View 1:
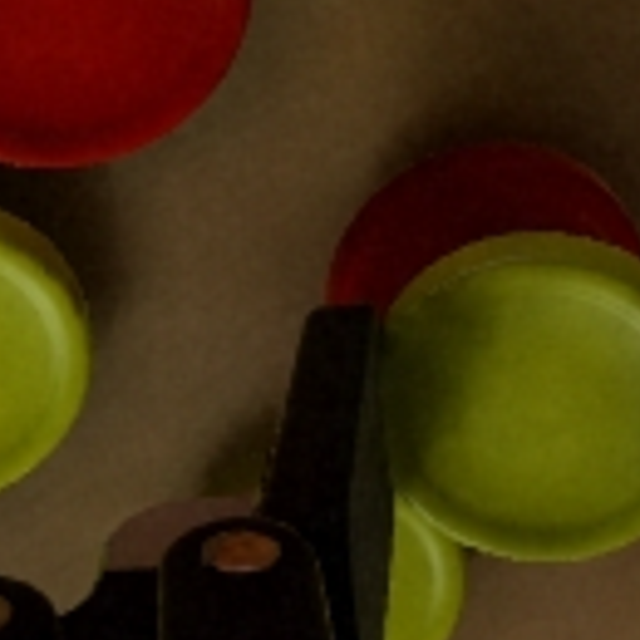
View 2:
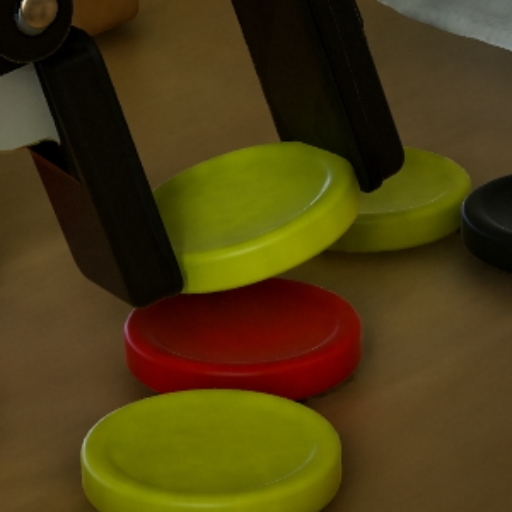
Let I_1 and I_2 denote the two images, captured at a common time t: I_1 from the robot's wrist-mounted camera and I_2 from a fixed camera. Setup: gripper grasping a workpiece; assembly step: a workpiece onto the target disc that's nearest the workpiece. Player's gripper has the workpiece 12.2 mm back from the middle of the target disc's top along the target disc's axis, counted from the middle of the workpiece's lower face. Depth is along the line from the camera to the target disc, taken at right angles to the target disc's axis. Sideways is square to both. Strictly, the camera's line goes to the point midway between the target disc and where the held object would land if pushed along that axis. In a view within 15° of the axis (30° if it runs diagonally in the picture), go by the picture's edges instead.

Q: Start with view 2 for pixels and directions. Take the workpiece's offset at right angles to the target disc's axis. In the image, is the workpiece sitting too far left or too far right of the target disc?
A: Right

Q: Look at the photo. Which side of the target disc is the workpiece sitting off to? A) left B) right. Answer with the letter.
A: B

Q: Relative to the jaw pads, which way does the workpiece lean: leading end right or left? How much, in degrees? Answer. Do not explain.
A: 0 degrees

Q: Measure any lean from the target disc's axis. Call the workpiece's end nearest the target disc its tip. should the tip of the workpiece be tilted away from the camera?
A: no

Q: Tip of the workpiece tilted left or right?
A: Right

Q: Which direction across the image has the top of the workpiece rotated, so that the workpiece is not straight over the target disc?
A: Left
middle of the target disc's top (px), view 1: (495, 310)
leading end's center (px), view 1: (540, 382)
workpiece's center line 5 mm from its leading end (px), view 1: (541, 411)
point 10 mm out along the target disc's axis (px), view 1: (524, 368)
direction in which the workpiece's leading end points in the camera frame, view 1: [0.08, -0.32, 0.94]
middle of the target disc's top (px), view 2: (242, 319)
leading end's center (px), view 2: (247, 234)
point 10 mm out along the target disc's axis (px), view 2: (240, 250)
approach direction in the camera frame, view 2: [0.05, 0.93, 0.38]
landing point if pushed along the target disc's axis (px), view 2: (249, 319)
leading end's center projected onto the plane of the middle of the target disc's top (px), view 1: (504, 311)
